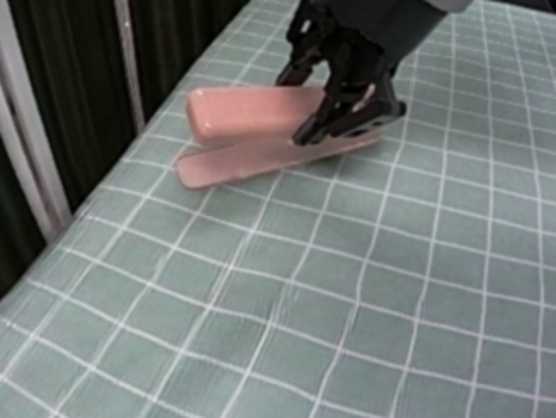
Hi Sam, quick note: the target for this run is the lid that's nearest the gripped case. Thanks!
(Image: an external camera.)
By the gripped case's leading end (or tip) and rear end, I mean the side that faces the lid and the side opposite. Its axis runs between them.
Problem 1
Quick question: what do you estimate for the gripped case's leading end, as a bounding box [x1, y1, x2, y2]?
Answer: [186, 95, 379, 145]

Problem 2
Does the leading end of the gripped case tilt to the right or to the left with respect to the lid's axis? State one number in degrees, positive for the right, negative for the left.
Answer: -23

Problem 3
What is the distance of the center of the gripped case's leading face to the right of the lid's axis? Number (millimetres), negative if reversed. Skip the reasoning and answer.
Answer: 8.3

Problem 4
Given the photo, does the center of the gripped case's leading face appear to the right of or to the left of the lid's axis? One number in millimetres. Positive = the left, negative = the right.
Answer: -8.3

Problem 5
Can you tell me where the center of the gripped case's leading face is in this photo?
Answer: (292, 118)

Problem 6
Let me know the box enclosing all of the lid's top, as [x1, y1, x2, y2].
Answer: [171, 109, 384, 190]

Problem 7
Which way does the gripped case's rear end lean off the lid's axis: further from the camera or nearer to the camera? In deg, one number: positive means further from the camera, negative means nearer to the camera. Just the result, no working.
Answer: -14

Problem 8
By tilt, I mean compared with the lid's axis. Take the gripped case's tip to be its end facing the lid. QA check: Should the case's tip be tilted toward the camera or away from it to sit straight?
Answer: The tip should be tilted 14° toward the camera.

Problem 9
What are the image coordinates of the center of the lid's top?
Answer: (281, 146)

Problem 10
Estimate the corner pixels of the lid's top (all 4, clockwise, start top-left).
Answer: (171, 155), (358, 109), (384, 137), (184, 190)

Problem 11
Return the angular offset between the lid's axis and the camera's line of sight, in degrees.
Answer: 51

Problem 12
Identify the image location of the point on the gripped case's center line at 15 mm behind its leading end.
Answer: (299, 107)

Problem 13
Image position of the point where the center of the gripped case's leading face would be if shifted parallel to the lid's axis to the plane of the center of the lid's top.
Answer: (290, 149)

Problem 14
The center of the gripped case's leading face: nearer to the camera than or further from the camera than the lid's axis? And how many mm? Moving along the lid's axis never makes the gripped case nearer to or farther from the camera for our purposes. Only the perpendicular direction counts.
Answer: Can't tell exactly from this view: somewhere between 7.0 mm nearer and 4.0 mm further. I'd look again from closer, or from another side.

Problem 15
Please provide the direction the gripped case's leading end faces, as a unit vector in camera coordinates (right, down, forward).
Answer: [-0.27, 0.58, 0.77]

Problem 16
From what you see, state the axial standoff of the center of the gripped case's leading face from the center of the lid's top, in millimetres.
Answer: 34.9
